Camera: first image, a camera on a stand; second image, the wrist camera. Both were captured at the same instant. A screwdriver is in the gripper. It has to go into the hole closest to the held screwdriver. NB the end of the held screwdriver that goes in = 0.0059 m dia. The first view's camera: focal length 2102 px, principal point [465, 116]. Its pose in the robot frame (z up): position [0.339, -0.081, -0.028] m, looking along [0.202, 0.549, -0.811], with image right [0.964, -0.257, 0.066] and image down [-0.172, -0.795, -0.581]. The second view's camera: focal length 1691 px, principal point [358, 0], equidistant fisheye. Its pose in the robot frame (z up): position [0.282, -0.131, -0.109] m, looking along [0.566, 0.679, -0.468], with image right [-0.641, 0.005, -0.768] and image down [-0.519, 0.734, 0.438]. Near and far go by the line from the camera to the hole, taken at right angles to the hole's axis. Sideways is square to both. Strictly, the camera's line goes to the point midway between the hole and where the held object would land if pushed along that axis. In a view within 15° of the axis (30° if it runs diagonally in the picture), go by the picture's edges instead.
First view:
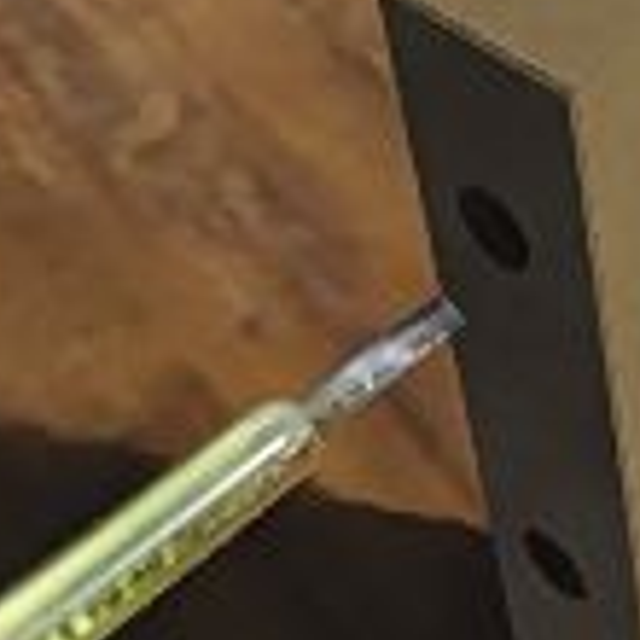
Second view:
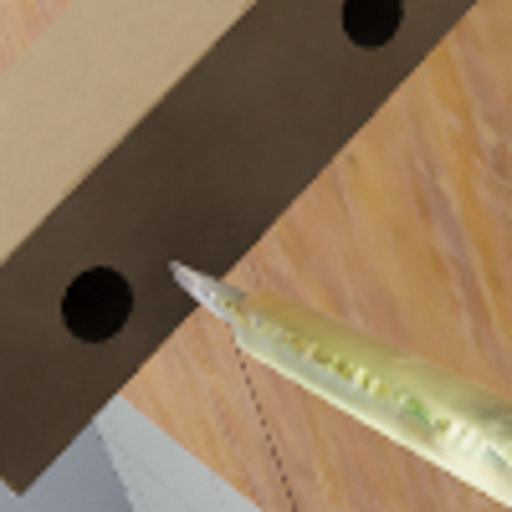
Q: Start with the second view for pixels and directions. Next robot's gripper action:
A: Move the screwdriver 6 mm toward the bottom of the picture and 4 mm toward the viewer. Then push it straight in.

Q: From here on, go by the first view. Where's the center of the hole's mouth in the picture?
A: [493, 227]

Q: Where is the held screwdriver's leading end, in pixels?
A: [452, 307]

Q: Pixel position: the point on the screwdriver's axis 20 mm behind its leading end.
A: [232, 476]

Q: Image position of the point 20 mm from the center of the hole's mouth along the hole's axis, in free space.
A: [269, 400]

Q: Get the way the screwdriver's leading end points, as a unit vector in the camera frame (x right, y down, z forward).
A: [0.73, -0.52, 0.45]

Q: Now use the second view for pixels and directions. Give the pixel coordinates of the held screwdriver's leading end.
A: [177, 274]

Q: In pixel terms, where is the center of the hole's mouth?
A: [97, 304]

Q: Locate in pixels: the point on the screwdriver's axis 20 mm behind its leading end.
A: [291, 336]

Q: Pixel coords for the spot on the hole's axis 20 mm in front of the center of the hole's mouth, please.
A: [204, 368]

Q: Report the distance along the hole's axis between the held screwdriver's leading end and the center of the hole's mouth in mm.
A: 3 mm

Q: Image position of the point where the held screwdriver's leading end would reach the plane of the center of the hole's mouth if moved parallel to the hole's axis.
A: [161, 266]

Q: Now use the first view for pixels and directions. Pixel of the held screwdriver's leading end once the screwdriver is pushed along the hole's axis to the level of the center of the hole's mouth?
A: [485, 281]
